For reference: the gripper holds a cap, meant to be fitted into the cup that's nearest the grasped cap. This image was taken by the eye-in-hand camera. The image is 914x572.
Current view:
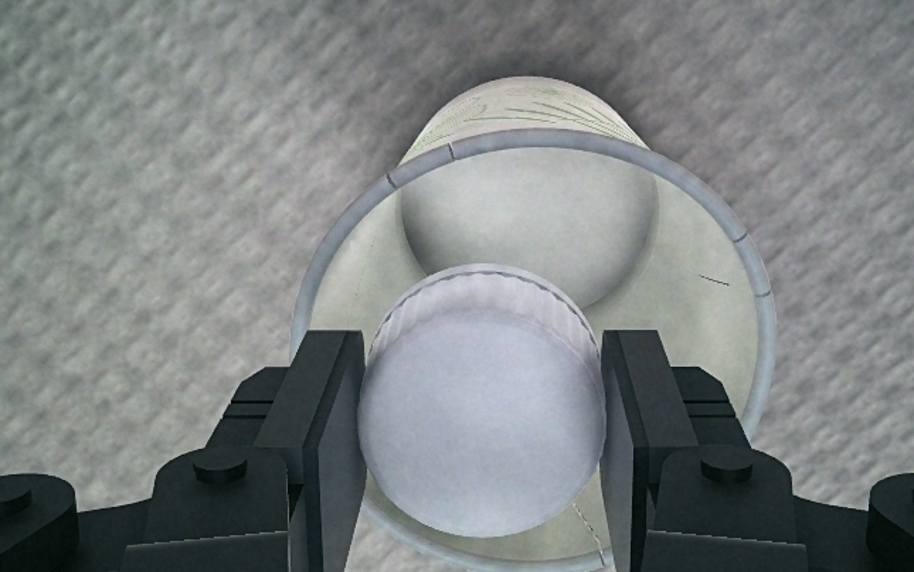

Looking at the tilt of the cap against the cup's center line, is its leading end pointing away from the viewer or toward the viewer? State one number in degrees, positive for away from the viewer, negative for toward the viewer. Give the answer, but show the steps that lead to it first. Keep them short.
If it were straight, the cap would be seen about 27° from end-on
It's seen about 22° from end-on
Its tail end leans 27 - 22 = 5° toward the viewer, so its leading end points away from the viewer
Answer: 5
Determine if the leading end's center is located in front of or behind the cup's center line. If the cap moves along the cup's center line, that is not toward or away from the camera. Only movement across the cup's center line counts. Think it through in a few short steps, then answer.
Leading end at [484, 373], cup at [537, 371]
Gap along the axis ≈ 11.6 mm
Pushed straight in, it lands at [486, 337]
Its miss has a component of 33.8 px toward the viewer
Scale that way ≈ 6.13 px/mm
Offset = 33.8 / 6.13 = 5.5 mm
Answer: In front
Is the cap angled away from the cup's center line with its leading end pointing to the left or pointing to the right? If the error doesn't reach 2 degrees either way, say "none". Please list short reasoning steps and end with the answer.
Leading end at [484, 373]
10 mm back along its center line: [483, 403]
If it were straight, that would be at [483, 408]
The difference has a component of 0.1 px to the left
At about 7.71 px/mm, that's 0.1 / 7.71 = 0.0 mm
Its tail end leans asin(0.0 / 10) = 0° that way
Answer: none
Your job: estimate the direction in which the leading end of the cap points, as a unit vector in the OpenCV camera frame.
[0.00, -0.27, 0.96]
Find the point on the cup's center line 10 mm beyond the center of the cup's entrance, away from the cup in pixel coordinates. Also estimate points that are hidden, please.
[539, 403]
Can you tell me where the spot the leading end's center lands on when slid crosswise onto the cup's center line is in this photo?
[539, 409]
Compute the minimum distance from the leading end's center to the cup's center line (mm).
9.4 mm
